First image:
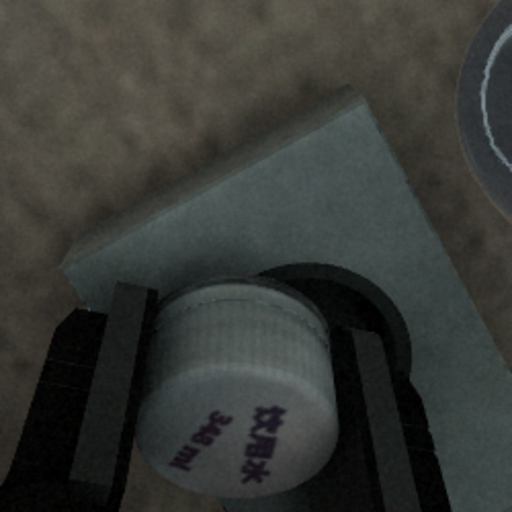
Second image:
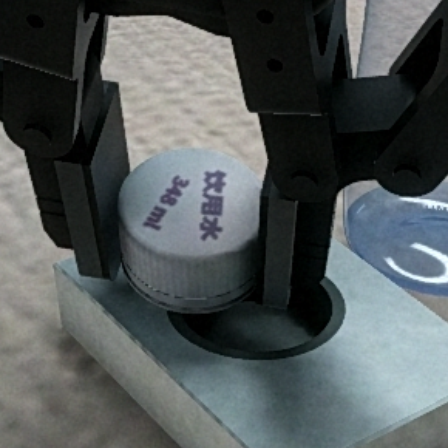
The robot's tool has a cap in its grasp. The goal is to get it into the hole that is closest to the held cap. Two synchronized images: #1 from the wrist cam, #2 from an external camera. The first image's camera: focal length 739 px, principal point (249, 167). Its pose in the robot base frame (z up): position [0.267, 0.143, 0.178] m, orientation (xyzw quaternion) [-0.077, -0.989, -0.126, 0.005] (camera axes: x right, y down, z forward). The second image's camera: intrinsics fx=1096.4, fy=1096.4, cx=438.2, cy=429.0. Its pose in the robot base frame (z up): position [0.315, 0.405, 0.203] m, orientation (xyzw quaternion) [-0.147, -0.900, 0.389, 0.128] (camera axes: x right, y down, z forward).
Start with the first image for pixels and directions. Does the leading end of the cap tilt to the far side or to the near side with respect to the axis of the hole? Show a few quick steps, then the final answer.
Leading end at (236, 344)
10 mm back along its center line: (235, 391)
If it were straight, that would be at (236, 375)
The difference has a component of 18.1 px to the far side
At about 5.77 px/mm, that's 18.1 / 5.77 = 3.1 mm
Its back end leans asin(3.1 / 10) = 18° that way, so its leading end points to the near side
=> near side
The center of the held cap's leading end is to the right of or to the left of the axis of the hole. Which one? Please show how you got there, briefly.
Leading end at (236, 344), hole at (305, 363)
Gap along the axis ≈ 7.8 mm
Pushed straight in, it lands at (235, 323)
Its miss has a component of 64.3 px left
Scale that way ≈ 5.57 px/mm
Offset = 64.3 / 5.57 = 11.5 mm
=> left
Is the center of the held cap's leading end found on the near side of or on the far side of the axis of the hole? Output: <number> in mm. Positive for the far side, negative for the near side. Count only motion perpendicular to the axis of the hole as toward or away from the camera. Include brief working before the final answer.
The first image: leading end at (236, 344), hole at (305, 363)
The second image: leading end at (195, 255), hole at (257, 304)
Let g be the gap along the axis, d the offset away from the first image's camera, and s the offset to the right in the first image
s ≈ -11.5 mm
In the first image it looks -5.2 mm out along the axis: 0.5 g + 0.86 d + 0.07 s = -5.2
In the second image it looks 10.3 mm out along the axis: 0.81 g - 0.57 d + 0.13 s = 10.3
Solving: g = 7.8 mm, d = -9.6 mm
=> -9.6
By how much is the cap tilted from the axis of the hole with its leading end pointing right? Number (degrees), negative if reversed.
4
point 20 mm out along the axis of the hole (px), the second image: (257, 226)
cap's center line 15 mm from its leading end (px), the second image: (192, 210)
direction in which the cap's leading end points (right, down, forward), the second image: [-0.15, 0.48, 0.86]
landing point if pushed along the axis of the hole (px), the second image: (196, 284)
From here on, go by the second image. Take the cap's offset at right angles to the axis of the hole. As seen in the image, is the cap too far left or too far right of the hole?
Too far left
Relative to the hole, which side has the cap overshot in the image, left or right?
Left
